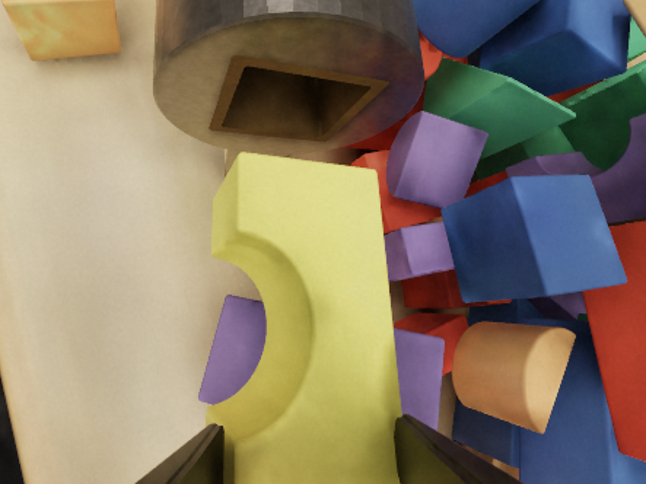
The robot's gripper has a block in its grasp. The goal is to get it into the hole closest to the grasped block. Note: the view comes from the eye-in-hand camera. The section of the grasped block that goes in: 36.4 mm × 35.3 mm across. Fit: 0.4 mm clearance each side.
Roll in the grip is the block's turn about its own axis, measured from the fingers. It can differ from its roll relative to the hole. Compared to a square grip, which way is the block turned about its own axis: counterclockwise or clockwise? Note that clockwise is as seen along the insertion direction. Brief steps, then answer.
Across its leading end, its midline runs from (223, 177) to (345, 190)
Square in the fingers, that would run from (223, 186) to (353, 181)
So it's rolled about 22° clockwise
Final answer: clockwise
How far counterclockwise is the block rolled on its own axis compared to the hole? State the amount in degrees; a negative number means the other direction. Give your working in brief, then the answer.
Across its leading end, its midline runs from (223, 177) to (345, 190)
Matched to the hole, that would run from (223, 177) to (346, 189)
So it's rolled about 1° clockwise
Final answer: -1
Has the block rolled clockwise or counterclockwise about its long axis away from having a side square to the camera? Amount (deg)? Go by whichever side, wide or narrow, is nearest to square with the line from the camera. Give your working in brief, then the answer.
Across its leading end, its midline runs from (223, 177) to (345, 190)
Square to the camera, that would run from (223, 185) to (353, 182)
So it's rolled about 21° clockwise
Final answer: 21 deg clockwise
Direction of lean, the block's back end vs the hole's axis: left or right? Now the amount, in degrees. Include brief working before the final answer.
Leading end at (288, 184)
50 mm back along its center line: (294, 378)
If it were straight, that would be at (298, 376)
The difference has a component of 4.0 px left
At about 4.09 px/mm, that's 4.0 / 4.09 = 1.0 mm
Its back end leans asin(1.0 / 50) = 1° that way, so its leading end points right
Final answer: 1 deg left
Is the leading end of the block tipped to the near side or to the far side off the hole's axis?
far side
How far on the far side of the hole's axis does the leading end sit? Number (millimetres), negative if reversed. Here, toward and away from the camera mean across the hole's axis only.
-6.3
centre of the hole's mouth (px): (290, 108)
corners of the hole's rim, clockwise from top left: (244, 65), (372, 86), (321, 137), (221, 126)
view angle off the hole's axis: 62 deg
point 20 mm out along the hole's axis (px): (293, 168)
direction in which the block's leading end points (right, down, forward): [-0.04, -0.95, 0.30]
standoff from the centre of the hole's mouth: 26.6 mm
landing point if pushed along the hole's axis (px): (284, 98)
